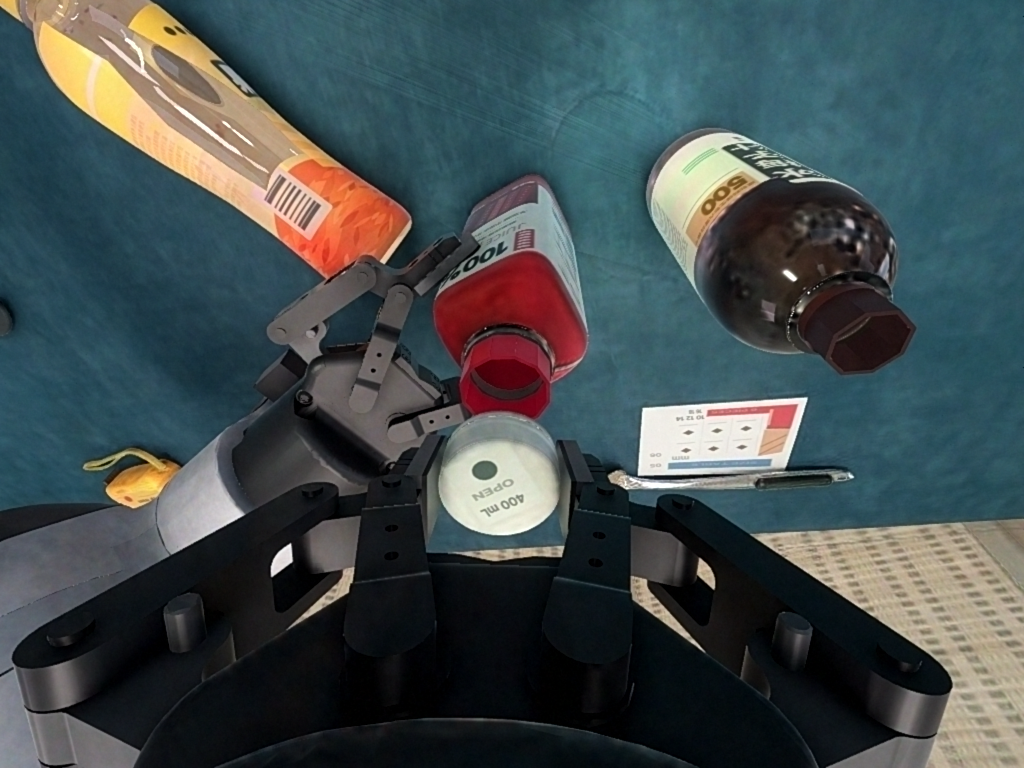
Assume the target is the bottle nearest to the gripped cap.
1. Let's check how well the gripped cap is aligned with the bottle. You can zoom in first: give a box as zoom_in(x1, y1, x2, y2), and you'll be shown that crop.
zoom_in(400, 300, 620, 520)
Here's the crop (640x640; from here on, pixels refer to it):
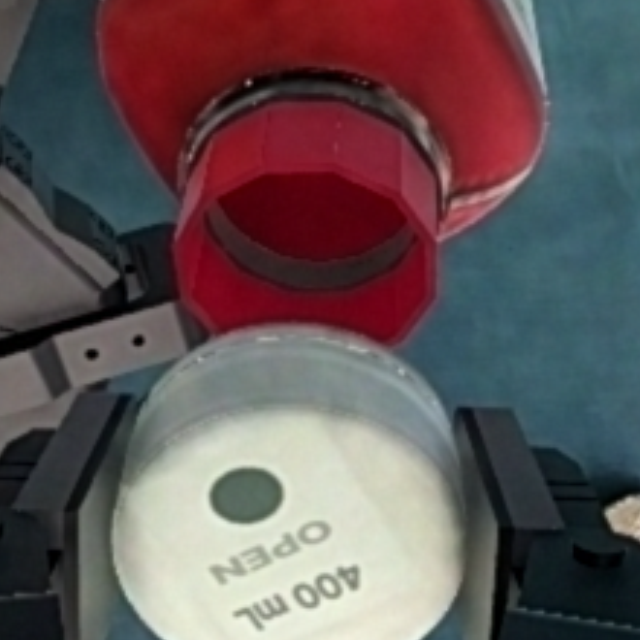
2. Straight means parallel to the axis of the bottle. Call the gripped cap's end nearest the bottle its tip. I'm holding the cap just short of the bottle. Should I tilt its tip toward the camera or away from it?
Toward the camera.
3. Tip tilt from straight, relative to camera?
12° away from the camera.
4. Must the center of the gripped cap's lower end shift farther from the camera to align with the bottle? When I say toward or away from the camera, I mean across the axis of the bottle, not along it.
No
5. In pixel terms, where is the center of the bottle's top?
(306, 271)
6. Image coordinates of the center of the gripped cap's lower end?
(293, 462)
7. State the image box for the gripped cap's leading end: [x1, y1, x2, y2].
[132, 321, 456, 588]
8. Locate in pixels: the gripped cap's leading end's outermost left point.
(131, 449)
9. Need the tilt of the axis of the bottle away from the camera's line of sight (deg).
39°
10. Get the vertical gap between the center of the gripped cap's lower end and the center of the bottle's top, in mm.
19.8 mm
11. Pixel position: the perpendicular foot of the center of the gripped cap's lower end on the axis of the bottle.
(296, 377)
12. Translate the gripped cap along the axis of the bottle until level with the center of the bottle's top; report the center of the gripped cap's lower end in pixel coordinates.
(303, 354)
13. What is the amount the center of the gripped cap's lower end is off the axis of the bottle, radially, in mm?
14.6 mm
